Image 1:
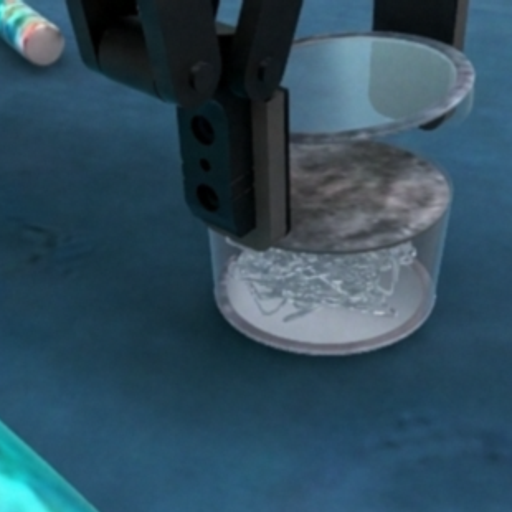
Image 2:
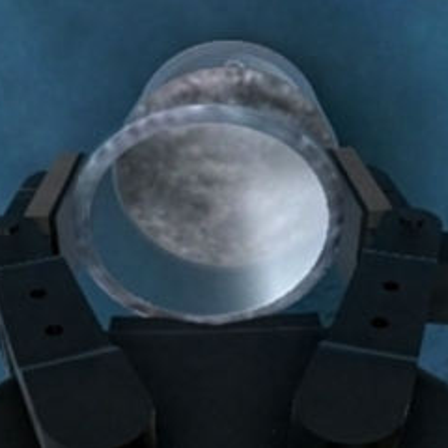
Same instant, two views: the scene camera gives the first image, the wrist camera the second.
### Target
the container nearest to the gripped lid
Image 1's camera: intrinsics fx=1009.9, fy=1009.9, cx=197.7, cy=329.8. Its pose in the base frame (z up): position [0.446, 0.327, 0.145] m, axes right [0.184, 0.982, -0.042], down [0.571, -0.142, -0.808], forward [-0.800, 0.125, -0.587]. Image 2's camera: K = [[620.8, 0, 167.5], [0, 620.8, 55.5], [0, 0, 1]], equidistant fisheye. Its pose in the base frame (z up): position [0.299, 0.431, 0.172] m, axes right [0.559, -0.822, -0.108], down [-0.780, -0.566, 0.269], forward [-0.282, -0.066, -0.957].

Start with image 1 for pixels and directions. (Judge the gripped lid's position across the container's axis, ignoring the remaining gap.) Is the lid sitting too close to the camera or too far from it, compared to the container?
Too far
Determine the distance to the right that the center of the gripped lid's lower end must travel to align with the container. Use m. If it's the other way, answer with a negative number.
-0.0015
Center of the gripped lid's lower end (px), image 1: (336, 105)
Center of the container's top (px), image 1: (327, 188)
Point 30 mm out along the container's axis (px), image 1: (331, 66)
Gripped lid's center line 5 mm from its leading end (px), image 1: (335, 84)
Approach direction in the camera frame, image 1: [0.04, 0.81, 0.59]
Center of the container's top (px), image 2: (226, 174)
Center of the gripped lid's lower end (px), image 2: (207, 216)
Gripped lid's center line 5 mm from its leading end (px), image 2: (207, 228)
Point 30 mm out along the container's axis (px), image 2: (223, 237)
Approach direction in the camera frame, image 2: [0.11, -0.27, 0.96]
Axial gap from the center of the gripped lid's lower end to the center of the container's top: 0.0194 m
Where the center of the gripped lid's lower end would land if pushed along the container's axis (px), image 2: (211, 177)
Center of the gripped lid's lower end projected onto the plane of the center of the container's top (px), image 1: (333, 181)
